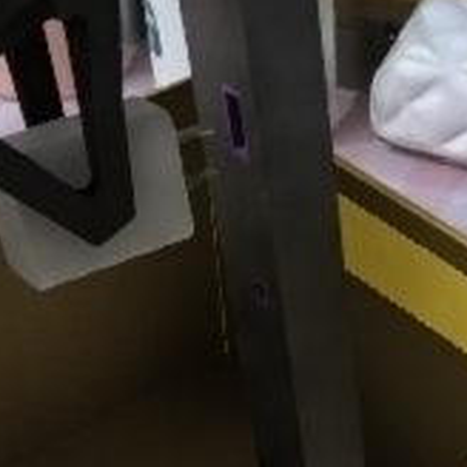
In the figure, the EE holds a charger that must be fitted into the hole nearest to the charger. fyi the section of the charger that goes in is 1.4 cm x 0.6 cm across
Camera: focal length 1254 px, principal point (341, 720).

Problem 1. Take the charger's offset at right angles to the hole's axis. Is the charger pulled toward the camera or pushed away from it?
pushed
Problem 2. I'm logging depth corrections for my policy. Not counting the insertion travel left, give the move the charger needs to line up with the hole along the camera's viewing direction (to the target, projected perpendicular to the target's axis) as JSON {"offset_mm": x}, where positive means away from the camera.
{"offset_mm": -9}
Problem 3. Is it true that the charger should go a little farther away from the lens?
No
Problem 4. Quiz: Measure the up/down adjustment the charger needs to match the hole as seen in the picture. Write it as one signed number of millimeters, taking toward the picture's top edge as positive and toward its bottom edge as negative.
+4 mm
